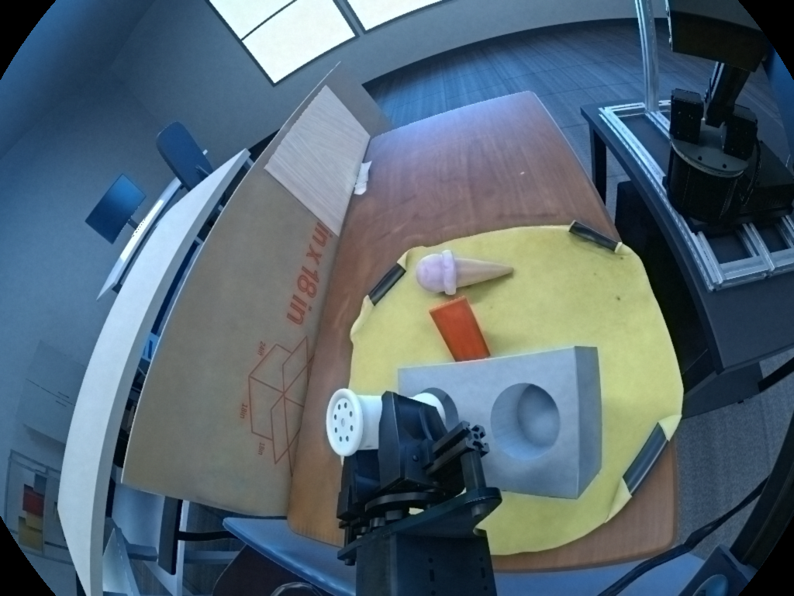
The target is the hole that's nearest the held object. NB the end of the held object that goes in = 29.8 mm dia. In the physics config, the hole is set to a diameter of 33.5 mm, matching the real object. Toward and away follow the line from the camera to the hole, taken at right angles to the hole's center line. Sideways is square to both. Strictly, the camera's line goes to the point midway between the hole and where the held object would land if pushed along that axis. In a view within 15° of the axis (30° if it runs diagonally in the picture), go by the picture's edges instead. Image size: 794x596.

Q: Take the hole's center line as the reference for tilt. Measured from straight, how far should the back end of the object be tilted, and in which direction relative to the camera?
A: 2°, toward the camera
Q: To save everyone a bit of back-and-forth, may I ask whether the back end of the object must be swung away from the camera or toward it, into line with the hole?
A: Toward
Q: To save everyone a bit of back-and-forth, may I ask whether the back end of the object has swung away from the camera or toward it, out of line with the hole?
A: Away
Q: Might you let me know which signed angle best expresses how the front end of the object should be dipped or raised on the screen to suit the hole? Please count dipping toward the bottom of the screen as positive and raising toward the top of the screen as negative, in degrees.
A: -5°
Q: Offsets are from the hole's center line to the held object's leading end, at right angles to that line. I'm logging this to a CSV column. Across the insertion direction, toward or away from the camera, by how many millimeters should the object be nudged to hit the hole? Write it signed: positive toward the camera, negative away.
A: 3.7
